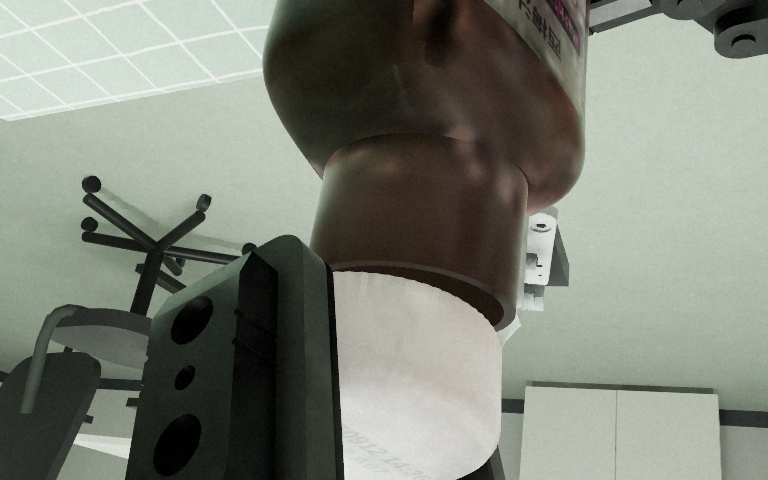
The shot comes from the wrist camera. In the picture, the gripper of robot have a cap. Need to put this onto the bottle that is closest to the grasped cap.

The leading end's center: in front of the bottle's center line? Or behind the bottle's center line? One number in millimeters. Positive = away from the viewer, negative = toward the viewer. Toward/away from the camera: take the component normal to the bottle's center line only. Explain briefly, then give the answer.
Leading end at [367, 346], bottle at [406, 305]
Gap along the axis ≈ 7.5 mm
Pushed straight on, it lands at [374, 301]
Its miss has a component of 1.4 px away from the viewer
Scale that way ≈ 2.07 px/mm
Offset = 1.4 / 2.07 = 0.7 mm
So: 0.7
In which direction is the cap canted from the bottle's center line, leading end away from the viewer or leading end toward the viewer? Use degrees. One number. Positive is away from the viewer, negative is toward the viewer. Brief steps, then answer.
If it were straight, the cap would be seen about 74° from end-on
It's seen about 61° from end-on
Its tail end leans 74 - 61 = 13° toward the viewer, so its leading end points away from the viewer
So: 13
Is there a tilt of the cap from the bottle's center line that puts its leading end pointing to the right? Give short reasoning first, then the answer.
Leading end at [367, 346]
10 mm back along its center line: [360, 405]
If it were straight, that would be at [357, 409]
The difference has a component of 3.0 px to the right
At about 6.66 px/mm, that's 3.0 / 6.66 = 0.5 mm
Its tail end leans asin(0.5 / 10) = 3° that way, so its leading end points to the left
So: no
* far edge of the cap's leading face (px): [362, 402]
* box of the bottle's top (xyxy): [301, 261, 513, 339]
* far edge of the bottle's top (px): [399, 336]
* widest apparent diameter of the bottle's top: 215 px
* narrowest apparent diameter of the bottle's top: 73 px
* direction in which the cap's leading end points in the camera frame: [0.09, -0.79, 0.60]
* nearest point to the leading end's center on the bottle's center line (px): [400, 350]
